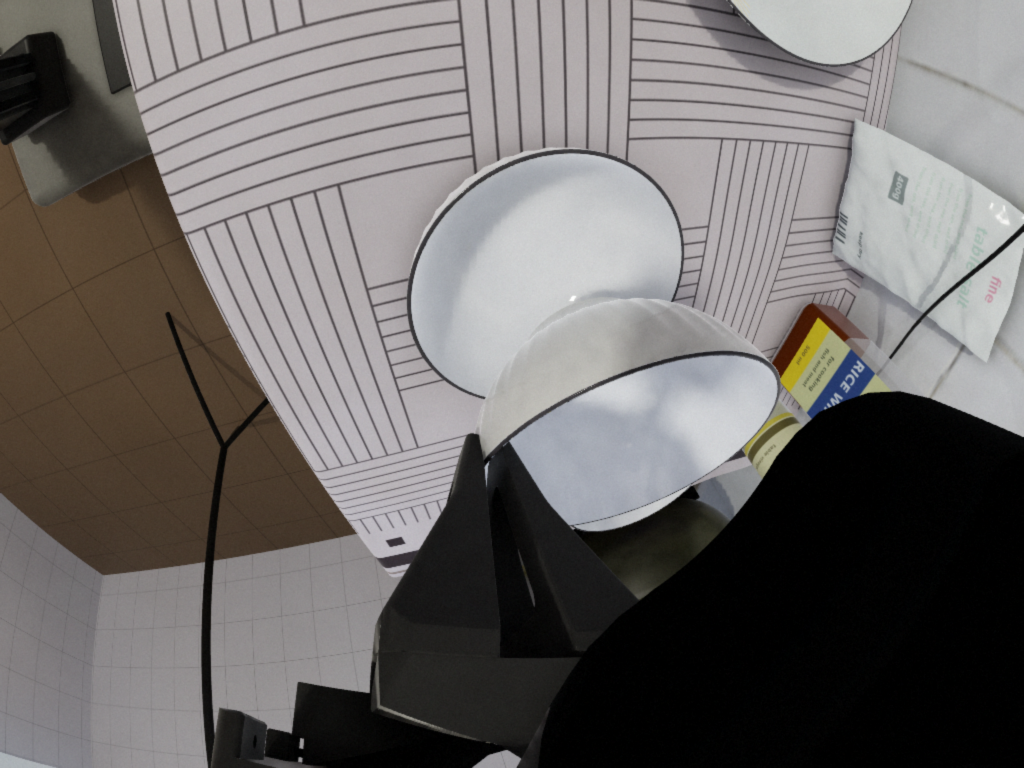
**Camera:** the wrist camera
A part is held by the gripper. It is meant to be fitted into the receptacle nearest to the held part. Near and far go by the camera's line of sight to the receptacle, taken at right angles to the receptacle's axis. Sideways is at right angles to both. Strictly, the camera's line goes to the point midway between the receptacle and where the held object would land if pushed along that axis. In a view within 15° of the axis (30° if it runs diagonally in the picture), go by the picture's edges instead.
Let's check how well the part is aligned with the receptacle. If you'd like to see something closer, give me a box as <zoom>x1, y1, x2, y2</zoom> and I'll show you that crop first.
<zoom>230, 20, 800, 590</zoom>
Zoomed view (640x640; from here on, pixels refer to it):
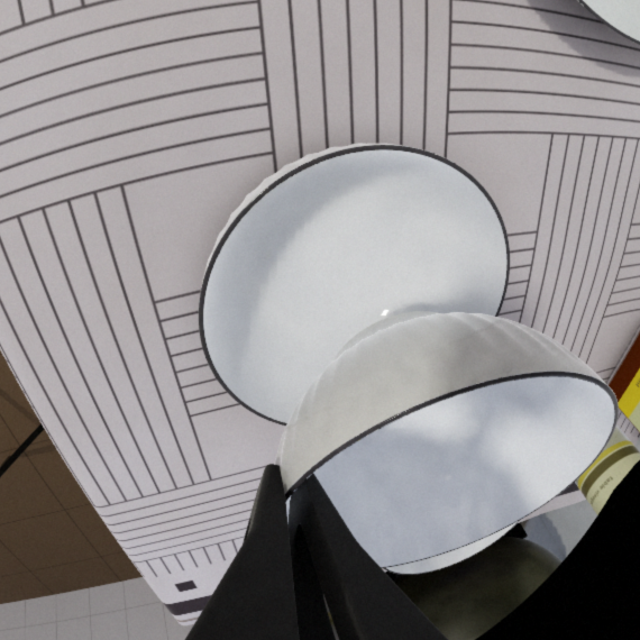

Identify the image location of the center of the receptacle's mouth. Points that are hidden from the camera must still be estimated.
[368, 309]

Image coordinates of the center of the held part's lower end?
[399, 366]

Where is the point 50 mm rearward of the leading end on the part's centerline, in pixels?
[448, 483]

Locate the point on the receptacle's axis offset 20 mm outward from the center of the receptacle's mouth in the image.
[391, 342]

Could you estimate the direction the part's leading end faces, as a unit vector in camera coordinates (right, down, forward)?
[-0.22, -0.78, 0.58]

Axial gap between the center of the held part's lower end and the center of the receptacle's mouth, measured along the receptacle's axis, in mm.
8 mm

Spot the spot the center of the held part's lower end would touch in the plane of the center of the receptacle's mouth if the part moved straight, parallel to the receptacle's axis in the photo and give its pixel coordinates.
[391, 353]

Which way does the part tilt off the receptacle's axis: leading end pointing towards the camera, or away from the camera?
Towards

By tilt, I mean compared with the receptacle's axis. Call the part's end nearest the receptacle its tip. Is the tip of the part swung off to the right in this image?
Yes.

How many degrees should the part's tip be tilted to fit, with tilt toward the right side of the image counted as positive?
-7°

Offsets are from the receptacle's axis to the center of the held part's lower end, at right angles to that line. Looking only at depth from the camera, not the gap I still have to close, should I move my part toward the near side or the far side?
Toward the near side.

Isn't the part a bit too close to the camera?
No

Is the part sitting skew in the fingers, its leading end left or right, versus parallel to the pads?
Left
